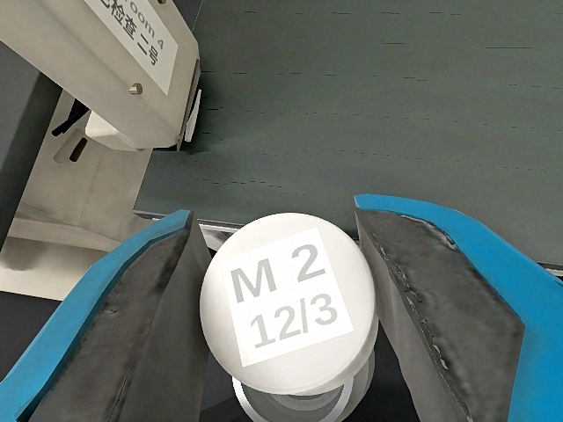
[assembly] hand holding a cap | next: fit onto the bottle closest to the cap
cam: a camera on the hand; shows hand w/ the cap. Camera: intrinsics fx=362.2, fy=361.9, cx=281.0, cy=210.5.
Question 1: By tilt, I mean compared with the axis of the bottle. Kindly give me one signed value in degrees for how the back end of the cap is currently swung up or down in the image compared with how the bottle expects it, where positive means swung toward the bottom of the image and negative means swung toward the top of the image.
-7°

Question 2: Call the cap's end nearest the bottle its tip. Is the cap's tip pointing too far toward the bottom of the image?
Yes

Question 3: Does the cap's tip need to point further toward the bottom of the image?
No

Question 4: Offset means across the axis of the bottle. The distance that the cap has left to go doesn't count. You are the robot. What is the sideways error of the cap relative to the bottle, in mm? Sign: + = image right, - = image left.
+4.3 mm

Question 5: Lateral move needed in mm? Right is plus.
-4.3 mm

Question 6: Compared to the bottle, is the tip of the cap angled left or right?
Right.

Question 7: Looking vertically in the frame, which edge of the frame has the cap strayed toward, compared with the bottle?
The top edge

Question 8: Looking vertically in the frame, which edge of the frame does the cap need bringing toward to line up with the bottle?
The bottom edge
